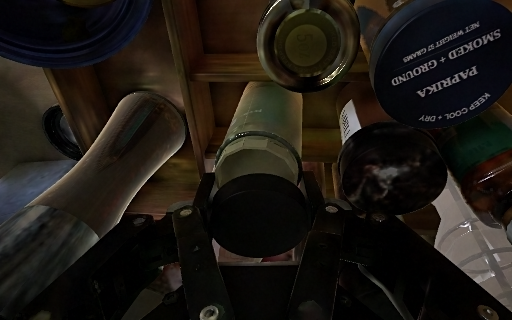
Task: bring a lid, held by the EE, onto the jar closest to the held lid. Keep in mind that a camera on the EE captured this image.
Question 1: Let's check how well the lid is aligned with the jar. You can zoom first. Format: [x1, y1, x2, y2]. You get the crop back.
[180, 110, 340, 270]
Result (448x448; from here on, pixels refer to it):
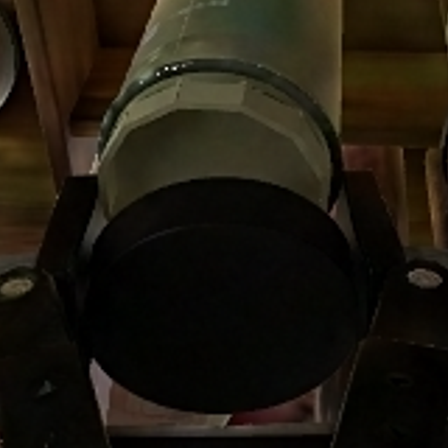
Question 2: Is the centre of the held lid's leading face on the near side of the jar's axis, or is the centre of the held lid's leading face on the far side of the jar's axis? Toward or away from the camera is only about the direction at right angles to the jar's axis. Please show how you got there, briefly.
Leading end at (220, 280), jar at (211, 199)
Gap along the axis ≈ 7.8 mm
Pushed straight on, it lands at (225, 252)
Its miss has a component of 49.4 px to the far side
Scale that way ≈ 3.95 px/mm
Offset = 49.4 / 3.95 = 12.5 mm
Final answer: far side
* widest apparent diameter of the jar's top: 231 px
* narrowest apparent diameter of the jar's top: 178 px
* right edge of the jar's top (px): (328, 221)
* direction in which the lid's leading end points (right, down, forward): [-0.01, -0.59, 0.81]
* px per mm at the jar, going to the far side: 4.1
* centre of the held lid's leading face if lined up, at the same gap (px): (206, 226)
